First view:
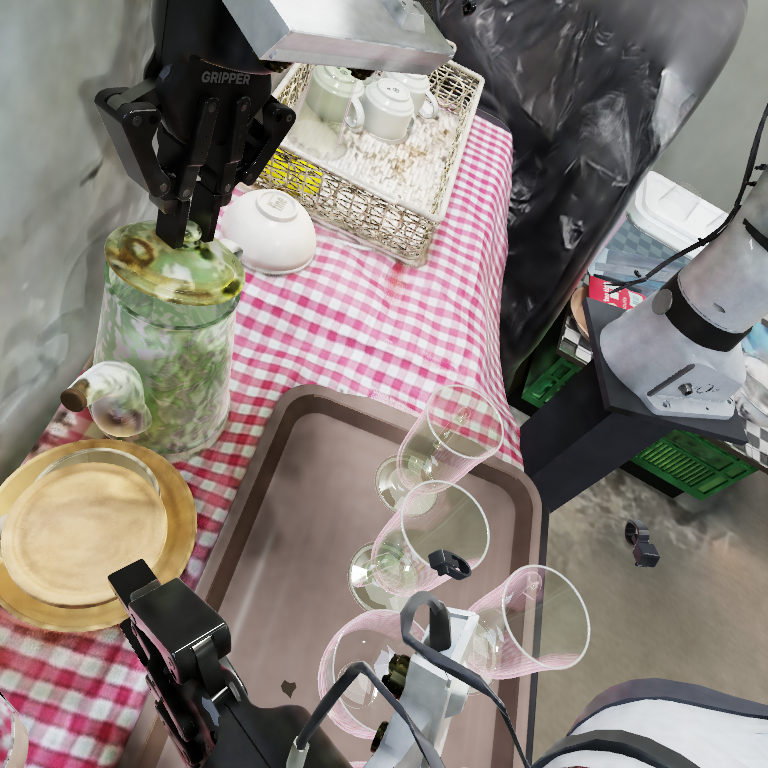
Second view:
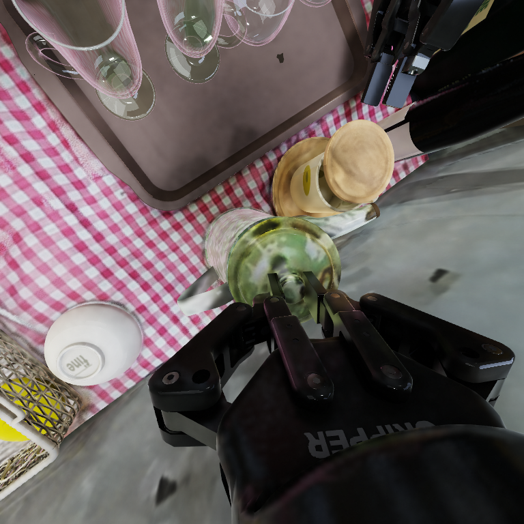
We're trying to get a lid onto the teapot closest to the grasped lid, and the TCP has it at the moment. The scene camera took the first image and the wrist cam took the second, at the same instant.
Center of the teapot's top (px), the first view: [175, 278]
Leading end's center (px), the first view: [177, 263]
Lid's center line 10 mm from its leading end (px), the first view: [180, 252]
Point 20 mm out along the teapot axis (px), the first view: [177, 259]
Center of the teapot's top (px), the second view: [278, 271]
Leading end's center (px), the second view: [284, 274]
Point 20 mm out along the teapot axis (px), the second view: [286, 276]
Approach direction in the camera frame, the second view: [-0.25, -0.18, 0.95]
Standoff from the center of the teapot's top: 15.5 mm
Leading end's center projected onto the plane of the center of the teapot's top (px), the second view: [278, 270]
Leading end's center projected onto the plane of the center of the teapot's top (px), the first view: [175, 278]
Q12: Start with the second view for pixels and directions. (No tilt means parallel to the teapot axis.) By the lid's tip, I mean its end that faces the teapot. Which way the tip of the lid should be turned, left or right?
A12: It should be turned to the left.
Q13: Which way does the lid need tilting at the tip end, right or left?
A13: Left
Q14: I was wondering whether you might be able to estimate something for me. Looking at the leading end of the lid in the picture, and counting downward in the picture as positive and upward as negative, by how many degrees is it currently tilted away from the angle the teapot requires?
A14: -7°
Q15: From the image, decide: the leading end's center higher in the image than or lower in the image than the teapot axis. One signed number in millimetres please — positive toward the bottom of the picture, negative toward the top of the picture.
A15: -0.3
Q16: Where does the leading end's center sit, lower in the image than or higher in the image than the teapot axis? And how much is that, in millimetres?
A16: 0.3 mm higher
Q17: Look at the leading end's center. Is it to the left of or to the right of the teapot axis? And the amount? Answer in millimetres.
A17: 0.1 mm left
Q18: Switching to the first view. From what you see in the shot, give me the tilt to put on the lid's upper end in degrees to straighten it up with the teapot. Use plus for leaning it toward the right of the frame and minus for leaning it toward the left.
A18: -4°
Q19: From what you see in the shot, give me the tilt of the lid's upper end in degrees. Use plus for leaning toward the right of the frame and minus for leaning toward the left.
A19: 4°
